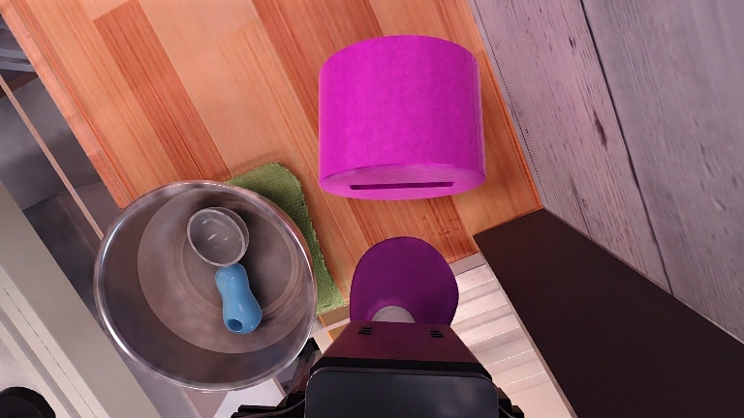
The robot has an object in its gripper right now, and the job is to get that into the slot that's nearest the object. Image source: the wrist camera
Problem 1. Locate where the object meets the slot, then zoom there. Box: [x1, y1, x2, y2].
[290, 90, 530, 330]
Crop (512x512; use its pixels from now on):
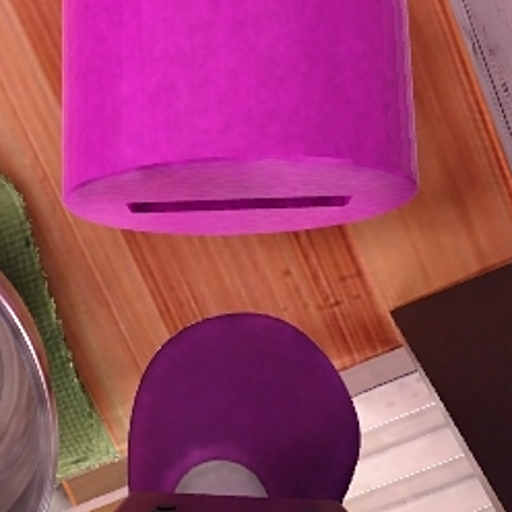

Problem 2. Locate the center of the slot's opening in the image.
[238, 204]

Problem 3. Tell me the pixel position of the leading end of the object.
[242, 312]

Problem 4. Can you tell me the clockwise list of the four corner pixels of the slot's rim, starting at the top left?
[125, 202], [353, 194], [346, 206], [131, 213]

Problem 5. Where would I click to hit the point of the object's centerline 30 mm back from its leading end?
[242, 473]

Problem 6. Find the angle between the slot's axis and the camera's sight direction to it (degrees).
78°

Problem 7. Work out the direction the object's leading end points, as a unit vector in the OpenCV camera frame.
[0.01, -0.99, 0.14]

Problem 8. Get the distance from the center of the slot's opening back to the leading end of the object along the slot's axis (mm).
22.2 mm

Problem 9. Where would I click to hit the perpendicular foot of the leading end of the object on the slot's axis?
[241, 314]

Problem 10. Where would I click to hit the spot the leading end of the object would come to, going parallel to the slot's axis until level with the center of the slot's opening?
[238, 199]

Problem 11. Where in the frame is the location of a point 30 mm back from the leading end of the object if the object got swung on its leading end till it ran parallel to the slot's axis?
[247, 473]

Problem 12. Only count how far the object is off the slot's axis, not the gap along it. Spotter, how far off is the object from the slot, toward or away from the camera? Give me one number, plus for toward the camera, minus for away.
+4.5 mm

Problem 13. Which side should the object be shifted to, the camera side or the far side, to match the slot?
The far side, 4.5 mm.

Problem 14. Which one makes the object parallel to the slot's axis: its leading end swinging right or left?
Left

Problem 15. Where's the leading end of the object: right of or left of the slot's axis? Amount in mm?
Right, 0.2 mm

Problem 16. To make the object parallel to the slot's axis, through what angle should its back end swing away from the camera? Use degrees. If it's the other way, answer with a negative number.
0
